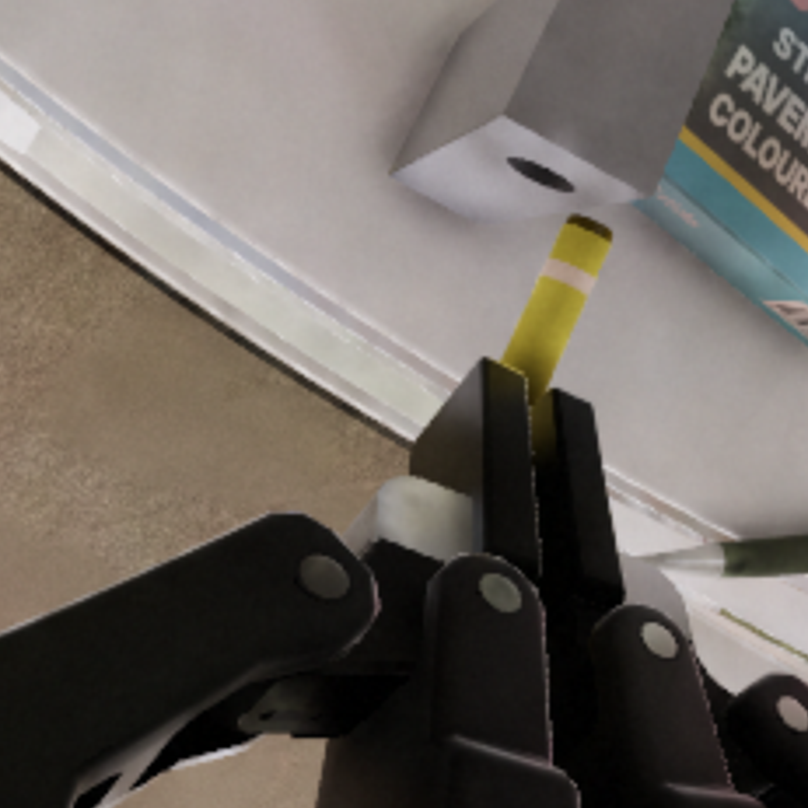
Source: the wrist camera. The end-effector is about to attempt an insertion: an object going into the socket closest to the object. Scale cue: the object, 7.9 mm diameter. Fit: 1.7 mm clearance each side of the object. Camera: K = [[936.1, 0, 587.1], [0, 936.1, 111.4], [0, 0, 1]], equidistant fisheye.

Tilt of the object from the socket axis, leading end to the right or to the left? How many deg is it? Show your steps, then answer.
Leading end at (592, 223)
20 mm back along its center line: (537, 344)
If it were straight, that would be at (538, 345)
The difference has a component of 1.0 px to the left
At about 6.83 px/mm, that's 1.0 / 6.83 = 0.1 mm
Its back end leans asin(0.1 / 20) = 0° that way
Final answer: 0 deg
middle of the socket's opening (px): (540, 175)
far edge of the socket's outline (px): (538, 183)
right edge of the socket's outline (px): (575, 190)
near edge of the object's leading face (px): (595, 219)
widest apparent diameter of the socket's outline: 75 px
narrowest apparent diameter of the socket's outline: 18 px
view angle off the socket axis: 76 deg
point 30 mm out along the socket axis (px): (455, 359)
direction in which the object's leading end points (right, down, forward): [0.40, -0.86, 0.31]
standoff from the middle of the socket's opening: 2.9 mm
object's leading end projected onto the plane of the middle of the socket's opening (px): (599, 206)
